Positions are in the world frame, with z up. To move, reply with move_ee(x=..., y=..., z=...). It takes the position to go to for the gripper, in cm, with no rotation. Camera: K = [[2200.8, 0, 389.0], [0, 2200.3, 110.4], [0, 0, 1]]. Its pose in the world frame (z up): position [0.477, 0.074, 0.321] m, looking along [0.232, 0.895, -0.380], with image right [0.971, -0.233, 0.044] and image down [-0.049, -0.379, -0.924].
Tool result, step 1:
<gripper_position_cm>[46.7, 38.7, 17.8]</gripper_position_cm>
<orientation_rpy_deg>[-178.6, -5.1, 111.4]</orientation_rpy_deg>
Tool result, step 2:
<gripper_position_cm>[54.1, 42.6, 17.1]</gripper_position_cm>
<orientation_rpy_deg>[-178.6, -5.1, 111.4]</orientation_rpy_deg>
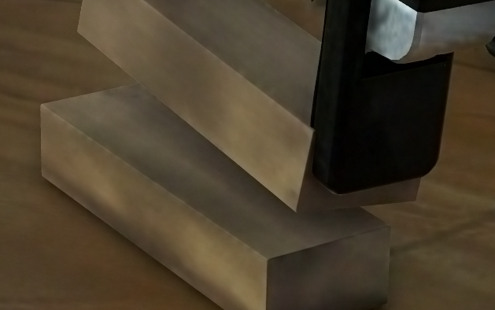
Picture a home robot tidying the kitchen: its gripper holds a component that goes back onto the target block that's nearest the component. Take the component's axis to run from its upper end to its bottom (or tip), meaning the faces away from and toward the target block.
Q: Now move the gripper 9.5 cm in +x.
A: move_ee(x=63.6, y=42.6, z=17.1)
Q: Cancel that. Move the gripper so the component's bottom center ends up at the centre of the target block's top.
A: move_ee(x=53.5, y=42.0, z=16.5)
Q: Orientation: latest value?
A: [-178.6, -5.1, 111.4]
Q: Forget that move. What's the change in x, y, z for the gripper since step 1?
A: [7.4, 3.9, -0.7]
